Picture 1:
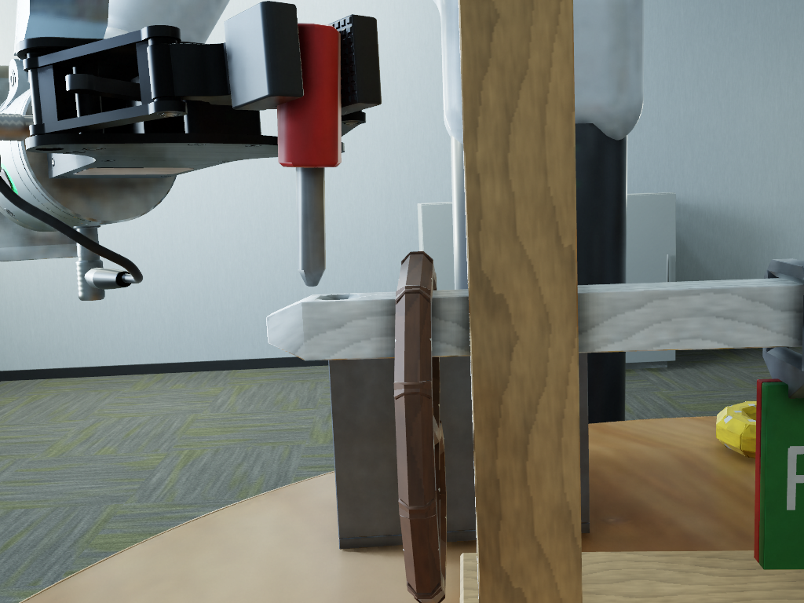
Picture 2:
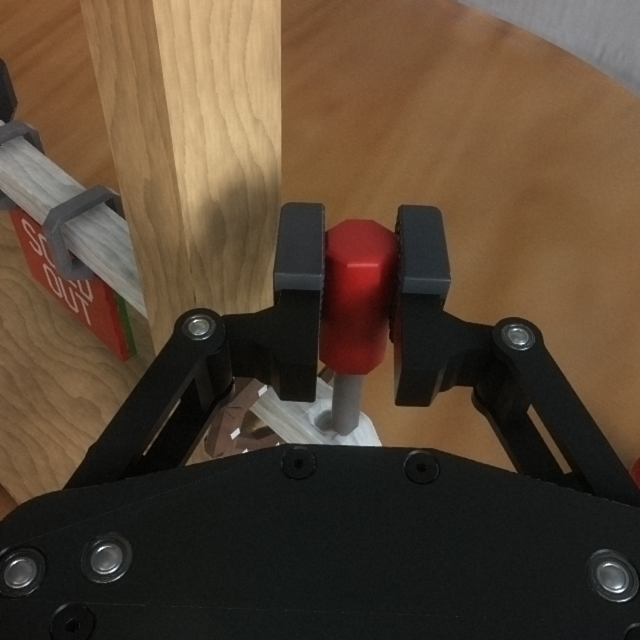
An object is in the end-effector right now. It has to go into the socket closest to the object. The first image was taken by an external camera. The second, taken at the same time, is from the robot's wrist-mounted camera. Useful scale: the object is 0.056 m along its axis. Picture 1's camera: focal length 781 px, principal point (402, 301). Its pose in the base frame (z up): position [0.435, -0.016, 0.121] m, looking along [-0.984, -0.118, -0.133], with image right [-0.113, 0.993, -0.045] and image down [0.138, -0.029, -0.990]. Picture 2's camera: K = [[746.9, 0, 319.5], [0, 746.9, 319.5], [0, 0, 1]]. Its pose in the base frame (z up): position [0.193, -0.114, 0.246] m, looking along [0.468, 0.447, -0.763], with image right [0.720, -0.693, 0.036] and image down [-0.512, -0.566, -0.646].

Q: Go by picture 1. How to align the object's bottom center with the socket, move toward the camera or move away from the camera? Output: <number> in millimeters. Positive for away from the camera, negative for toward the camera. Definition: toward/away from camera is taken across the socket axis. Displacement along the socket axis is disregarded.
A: -3.1
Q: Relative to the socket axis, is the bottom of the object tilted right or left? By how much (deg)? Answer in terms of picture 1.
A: Left, 3°
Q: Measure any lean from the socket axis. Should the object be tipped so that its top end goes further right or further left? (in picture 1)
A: left
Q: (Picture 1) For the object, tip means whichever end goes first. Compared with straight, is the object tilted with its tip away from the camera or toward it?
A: It's tilted with its tip away from the camera.
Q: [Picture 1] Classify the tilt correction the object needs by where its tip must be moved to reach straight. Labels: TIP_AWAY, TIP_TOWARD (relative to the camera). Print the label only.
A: TIP_TOWARD
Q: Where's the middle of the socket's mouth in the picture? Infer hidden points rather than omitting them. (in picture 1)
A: (338, 297)
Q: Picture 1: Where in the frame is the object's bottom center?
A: (312, 286)
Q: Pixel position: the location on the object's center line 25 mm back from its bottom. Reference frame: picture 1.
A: (310, 174)
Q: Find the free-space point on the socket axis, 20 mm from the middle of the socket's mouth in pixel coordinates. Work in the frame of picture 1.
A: (333, 207)
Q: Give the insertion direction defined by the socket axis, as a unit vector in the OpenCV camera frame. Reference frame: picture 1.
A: [0.05, 0.99, 0.13]
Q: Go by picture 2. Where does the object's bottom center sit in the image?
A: (343, 432)
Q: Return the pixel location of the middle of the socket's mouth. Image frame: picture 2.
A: (329, 416)
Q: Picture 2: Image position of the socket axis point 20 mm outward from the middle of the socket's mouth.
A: (333, 365)
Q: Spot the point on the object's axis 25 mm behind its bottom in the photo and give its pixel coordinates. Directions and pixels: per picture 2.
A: (350, 358)
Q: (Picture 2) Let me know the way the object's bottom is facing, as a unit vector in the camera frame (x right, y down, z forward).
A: [-0.03, 0.70, 0.71]
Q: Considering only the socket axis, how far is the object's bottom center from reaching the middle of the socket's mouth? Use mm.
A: 2.5 mm
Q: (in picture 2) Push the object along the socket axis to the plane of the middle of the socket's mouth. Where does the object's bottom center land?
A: (342, 438)
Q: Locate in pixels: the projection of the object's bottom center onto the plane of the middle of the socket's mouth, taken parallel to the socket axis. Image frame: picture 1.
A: (312, 297)
